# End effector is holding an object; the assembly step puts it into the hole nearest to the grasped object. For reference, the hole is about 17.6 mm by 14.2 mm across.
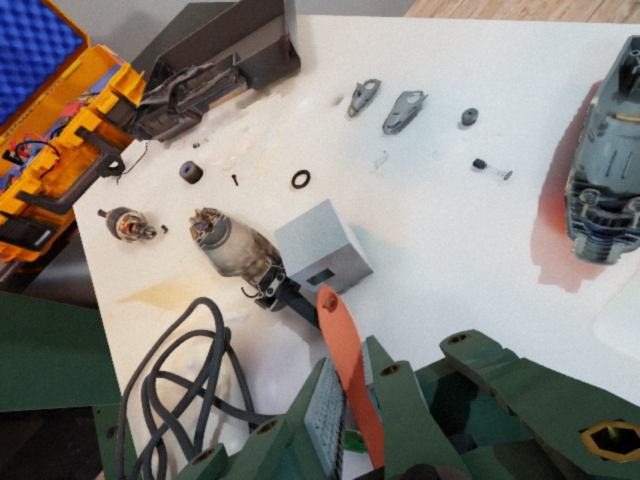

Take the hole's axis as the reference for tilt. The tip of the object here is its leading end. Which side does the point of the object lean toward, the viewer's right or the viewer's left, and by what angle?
The viewer's right, 2°
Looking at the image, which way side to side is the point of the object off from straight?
Right
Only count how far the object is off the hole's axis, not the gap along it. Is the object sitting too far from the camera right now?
Yes
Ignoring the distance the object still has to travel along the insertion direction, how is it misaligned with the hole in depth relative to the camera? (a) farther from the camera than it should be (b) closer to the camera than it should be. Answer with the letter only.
a
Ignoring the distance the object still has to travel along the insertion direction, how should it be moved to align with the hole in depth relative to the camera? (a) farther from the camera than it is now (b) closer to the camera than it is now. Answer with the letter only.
b
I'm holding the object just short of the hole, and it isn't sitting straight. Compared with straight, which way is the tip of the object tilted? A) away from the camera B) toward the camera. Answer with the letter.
A
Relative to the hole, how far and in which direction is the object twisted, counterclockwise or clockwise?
It's twisted 8° clockwise.
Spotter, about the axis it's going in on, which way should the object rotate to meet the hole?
Counterclockwise
